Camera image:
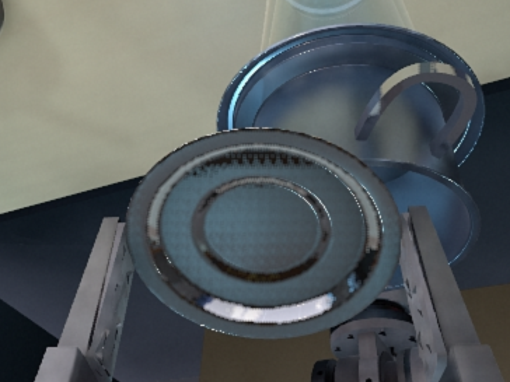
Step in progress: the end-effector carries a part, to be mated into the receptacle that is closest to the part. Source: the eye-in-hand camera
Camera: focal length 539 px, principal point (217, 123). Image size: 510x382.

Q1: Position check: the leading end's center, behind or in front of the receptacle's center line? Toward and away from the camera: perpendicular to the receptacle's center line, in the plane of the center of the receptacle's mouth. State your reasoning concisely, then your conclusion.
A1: Leading end at (261, 228), receptacle at (357, 236)
Gap along the axis ≈ 9.0 mm
Pushed straight in, it lands at (261, 202)
Its miss has a component of 35.3 px toward the viewer
Scale that way ≈ 1.99 px/mm
Offset = 35.3 / 1.99 = 17.7 mm
Final answer: in front
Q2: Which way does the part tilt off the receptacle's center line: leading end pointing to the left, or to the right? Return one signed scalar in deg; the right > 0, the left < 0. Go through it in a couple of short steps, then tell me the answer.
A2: Leading end at (261, 228)
10 mm back along its center line: (260, 253)
If it were straight, that would be at (259, 259)
The difference has a component of 1.2 px to the right
At about 3.75 px/mm, that's 1.2 / 3.75 = 0.3 mm
Its tail end leans asin(0.3 / 10) = 2° that way, so its leading end points to the left
Final answer: -2
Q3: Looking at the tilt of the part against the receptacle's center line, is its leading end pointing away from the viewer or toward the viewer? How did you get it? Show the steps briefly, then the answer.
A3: Leading end at (261, 228)
10 mm back along its center line: (260, 253)
If it were straight, that would be at (259, 259)
The difference has a component of 5.2 px toward the viewer
At about 2.09 px/mm, that's 5.2 / 2.09 = 2.5 mm
Its tail end leans asin(2.5 / 10) = 14° that way, so its leading end points away from the viewer
Final answer: away
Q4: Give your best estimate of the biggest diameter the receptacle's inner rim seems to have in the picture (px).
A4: 218 px
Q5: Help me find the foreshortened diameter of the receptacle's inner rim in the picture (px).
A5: 122 px
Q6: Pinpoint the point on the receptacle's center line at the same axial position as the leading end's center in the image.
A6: (360, 262)
